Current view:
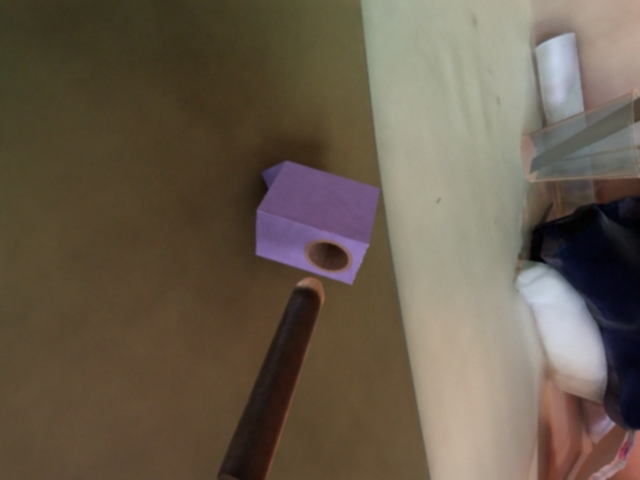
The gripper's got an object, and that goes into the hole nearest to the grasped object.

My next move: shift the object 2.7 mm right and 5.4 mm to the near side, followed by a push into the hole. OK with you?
No. That move goes the wrong way. Shift the object 2.7 mm right and 5.4 mm to the far side. Then push it straight in.
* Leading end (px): (312,283)
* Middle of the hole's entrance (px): (328,257)
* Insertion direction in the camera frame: [0.25, -0.70, 0.67]
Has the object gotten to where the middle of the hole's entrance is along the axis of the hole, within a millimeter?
No
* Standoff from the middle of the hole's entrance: 18.9 mm
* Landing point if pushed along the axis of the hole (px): (324,246)
